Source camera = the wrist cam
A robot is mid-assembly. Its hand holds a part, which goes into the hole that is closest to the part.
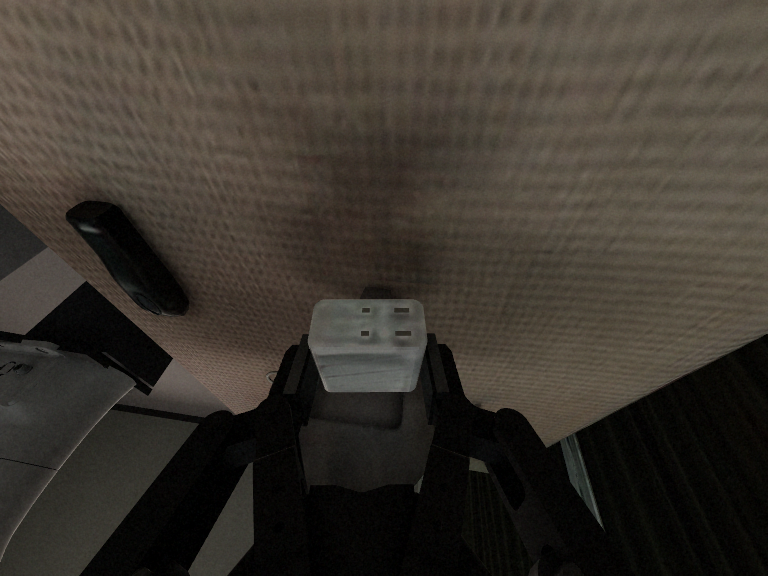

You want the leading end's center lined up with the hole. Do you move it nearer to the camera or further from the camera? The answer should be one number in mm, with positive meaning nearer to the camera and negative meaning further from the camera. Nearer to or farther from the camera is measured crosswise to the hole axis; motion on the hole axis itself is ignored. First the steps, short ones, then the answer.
Leading end at (370, 369), hole at (357, 396)
Gap along the axis ≈ 21.7 mm
Pushed straight in, it lands at (371, 384)
Its miss has a component of 9.7 px further from the camera
Scale that way ≈ 1.56 px/mm
Offset = 9.7 / 1.56 = 6.2 mm
Answer: +6.2

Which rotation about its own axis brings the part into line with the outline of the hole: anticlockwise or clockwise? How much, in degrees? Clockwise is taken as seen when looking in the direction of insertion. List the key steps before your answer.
Across its leading end, its midline runs from (325, 369) to (415, 369)
Matched to the hole, that would run from (327, 363) to (415, 375)
So it's rolled about 8° anticlockwise
Answer: clockwise, 8°
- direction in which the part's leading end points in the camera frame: [-0.01, 0.65, 0.76]
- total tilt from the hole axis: 1°
